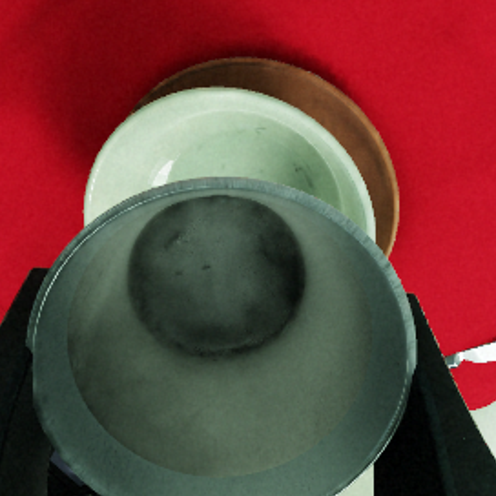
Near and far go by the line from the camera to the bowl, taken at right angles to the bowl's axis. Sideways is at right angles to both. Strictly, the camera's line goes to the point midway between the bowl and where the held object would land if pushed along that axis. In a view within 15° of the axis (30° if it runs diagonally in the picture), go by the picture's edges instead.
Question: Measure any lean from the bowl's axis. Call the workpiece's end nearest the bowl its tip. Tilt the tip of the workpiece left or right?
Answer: Right
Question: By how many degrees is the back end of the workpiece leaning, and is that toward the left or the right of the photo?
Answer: 7°, toward the right.
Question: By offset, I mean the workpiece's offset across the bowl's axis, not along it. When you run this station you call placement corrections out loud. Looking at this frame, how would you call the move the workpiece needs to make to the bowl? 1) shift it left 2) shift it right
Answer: 1
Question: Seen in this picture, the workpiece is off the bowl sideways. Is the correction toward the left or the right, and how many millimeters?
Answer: Toward the left, 4.3 mm
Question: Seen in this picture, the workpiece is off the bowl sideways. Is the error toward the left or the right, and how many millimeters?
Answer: Toward the right, 4.3 mm
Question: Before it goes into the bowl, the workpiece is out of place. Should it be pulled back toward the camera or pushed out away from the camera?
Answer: Pushed out
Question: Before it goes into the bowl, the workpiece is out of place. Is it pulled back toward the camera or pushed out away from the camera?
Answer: Pulled back
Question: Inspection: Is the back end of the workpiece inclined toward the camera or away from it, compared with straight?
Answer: The back end is inclined 19° toward the camera.
